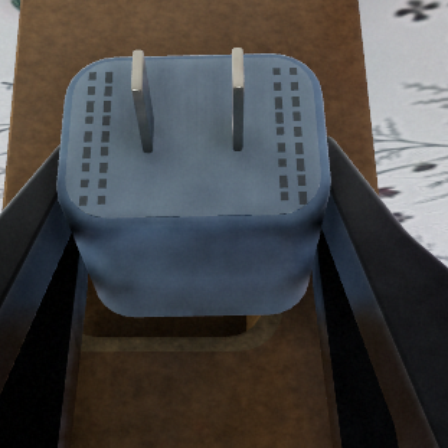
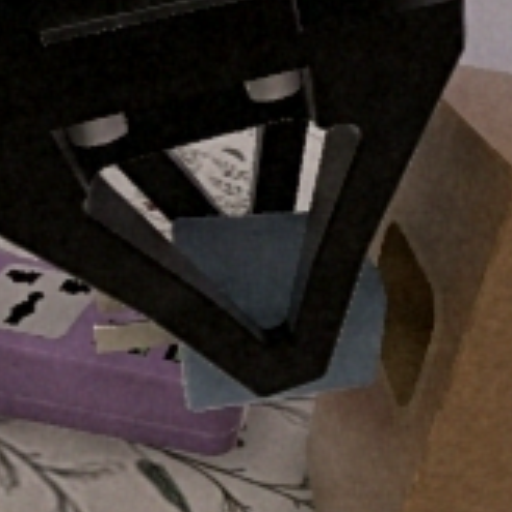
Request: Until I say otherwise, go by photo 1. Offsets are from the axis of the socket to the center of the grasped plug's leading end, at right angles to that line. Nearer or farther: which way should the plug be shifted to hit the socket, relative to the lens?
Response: Nearer
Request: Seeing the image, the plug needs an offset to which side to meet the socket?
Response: The left
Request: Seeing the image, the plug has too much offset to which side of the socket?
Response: The right
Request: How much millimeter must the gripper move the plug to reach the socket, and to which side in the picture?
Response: 6.7 mm to the left
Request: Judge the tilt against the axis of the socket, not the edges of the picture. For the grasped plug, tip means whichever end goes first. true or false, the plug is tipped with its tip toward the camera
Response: true
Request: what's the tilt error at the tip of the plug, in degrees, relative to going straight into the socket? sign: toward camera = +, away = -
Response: +5°
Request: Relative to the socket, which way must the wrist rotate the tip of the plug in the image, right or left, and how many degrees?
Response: Left, 7 degrees
